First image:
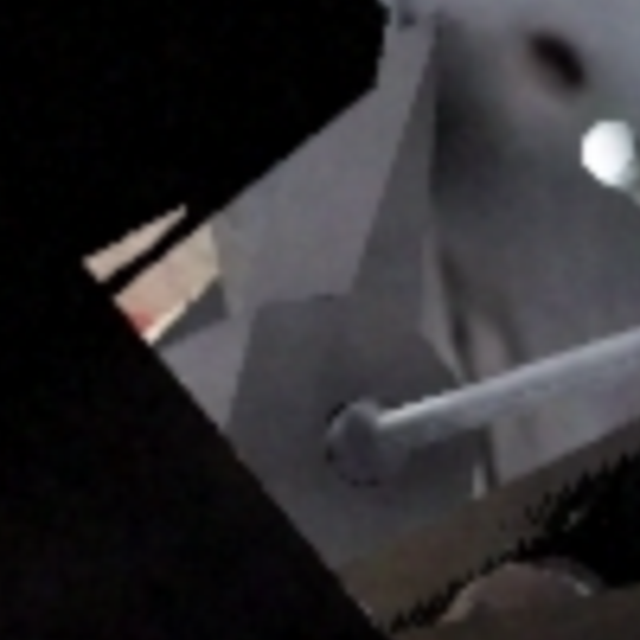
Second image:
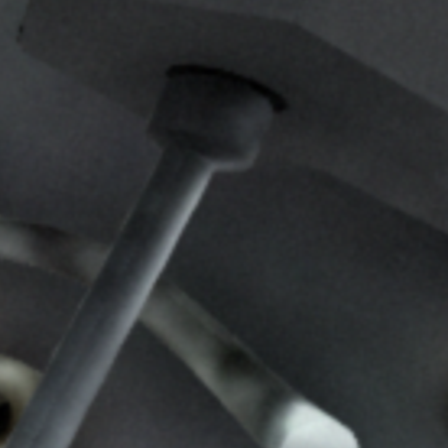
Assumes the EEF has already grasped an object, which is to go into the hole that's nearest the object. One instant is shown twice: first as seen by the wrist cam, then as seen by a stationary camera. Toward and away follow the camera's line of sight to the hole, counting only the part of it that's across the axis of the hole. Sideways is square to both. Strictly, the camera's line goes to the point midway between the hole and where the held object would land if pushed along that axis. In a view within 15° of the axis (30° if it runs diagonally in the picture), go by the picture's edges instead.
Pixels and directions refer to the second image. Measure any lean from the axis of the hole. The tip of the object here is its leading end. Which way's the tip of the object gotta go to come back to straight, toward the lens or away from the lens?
Toward
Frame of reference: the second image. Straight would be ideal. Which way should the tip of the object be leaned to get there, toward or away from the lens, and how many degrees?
Toward the lens, 6°
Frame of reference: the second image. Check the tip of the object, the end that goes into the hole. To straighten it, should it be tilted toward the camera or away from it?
Toward the camera
